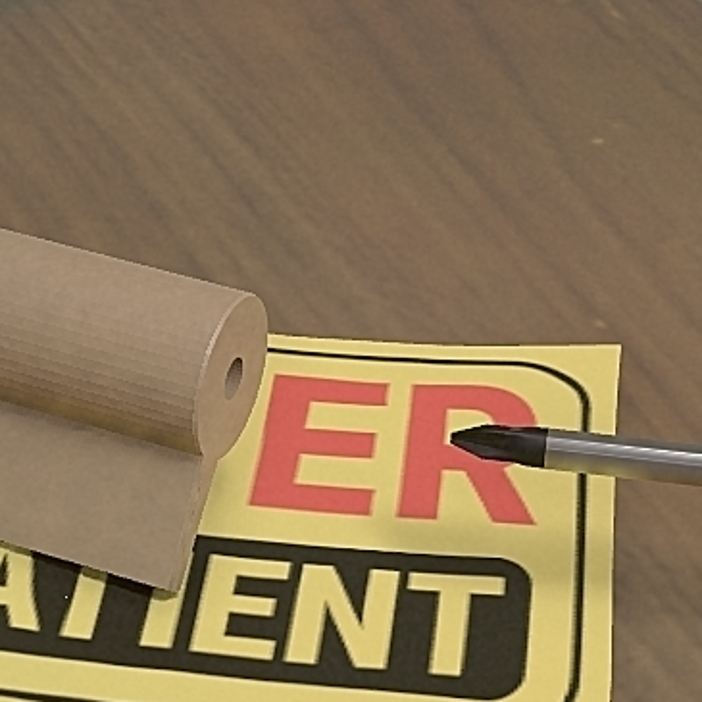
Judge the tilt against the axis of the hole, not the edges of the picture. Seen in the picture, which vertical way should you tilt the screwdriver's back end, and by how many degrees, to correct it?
Down, 9°
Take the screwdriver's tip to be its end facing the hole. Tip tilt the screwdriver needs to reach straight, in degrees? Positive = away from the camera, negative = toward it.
+10°
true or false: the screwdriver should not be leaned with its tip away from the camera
false
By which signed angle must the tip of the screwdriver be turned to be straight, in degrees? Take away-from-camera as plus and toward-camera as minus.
+10°
